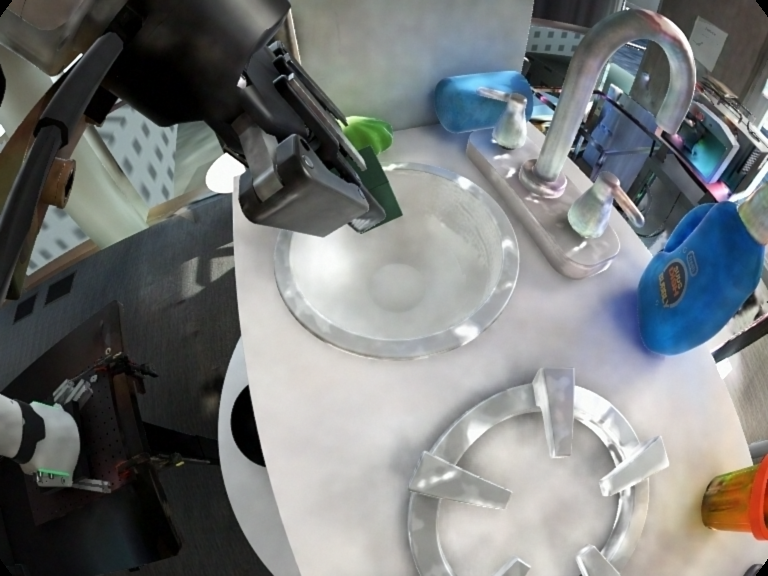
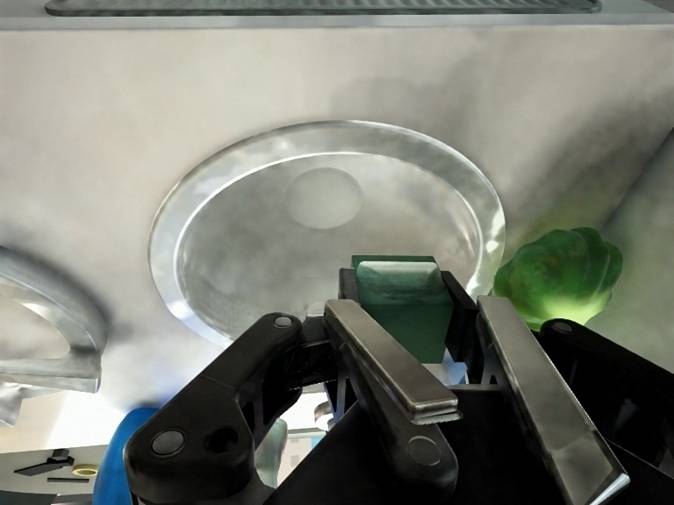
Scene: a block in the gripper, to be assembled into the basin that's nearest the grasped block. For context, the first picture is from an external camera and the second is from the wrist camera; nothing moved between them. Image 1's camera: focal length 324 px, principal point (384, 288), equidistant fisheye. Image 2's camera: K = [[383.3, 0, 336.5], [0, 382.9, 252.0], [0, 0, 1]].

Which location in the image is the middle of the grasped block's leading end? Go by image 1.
(373, 205)
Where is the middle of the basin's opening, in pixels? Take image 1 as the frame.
(396, 236)
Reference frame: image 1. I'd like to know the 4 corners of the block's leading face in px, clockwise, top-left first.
(346, 196), (386, 178), (403, 215), (360, 235)
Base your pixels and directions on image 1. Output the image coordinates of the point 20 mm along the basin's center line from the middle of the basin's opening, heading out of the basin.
(395, 215)
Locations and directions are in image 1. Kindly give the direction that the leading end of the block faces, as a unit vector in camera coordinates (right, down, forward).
[0.28, 0.35, 0.89]
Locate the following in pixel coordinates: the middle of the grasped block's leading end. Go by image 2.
(389, 282)
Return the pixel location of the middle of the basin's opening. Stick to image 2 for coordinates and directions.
(332, 283)
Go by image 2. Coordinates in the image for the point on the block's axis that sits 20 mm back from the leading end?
(396, 310)
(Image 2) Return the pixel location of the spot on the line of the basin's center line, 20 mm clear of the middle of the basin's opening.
(336, 317)
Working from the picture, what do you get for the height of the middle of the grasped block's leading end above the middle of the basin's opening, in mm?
7.2
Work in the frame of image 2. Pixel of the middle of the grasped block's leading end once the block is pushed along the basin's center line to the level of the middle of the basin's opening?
(386, 271)
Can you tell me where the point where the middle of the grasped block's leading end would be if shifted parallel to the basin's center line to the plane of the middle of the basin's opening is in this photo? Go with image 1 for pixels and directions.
(374, 212)
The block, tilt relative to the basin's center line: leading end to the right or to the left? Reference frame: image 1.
right
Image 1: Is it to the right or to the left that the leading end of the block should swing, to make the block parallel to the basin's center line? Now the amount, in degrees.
14° left
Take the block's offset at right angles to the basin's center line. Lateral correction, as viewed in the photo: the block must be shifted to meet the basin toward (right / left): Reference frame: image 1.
Right
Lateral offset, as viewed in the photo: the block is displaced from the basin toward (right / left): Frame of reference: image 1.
Left
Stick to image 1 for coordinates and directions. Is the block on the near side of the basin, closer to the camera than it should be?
No
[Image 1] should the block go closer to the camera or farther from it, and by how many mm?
closer to the camera, 23.0 mm
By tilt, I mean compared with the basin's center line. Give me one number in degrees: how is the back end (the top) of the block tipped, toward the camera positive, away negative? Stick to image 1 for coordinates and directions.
+9°
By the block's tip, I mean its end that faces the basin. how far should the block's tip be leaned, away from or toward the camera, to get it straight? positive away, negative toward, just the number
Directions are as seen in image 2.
-16°
